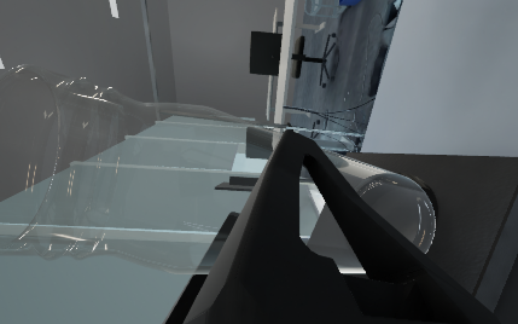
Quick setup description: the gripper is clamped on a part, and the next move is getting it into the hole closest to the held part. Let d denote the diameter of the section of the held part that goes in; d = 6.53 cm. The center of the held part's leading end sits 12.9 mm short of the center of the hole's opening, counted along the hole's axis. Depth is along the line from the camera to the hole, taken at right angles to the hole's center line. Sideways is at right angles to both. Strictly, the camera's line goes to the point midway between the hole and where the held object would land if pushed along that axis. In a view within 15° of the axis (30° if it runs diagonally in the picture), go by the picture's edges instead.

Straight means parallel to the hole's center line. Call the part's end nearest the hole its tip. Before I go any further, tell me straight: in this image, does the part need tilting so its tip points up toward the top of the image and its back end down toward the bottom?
No

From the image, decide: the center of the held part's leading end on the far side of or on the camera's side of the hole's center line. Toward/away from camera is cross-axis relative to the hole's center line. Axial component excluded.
Camera's side

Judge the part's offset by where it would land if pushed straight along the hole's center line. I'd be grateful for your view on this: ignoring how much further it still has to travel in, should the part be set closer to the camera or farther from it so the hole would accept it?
farther

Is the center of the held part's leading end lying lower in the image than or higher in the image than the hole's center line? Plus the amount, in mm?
Lower, 5.4 mm

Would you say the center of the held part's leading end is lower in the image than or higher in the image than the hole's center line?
Lower
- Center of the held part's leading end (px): (382, 222)
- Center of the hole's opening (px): (384, 214)
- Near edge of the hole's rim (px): (428, 238)
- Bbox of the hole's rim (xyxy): [345, 172, 437, 260]
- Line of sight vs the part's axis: 35°
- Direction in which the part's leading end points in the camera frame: [0.87, 0.17, 0.46]
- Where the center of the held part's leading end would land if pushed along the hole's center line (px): (392, 227)
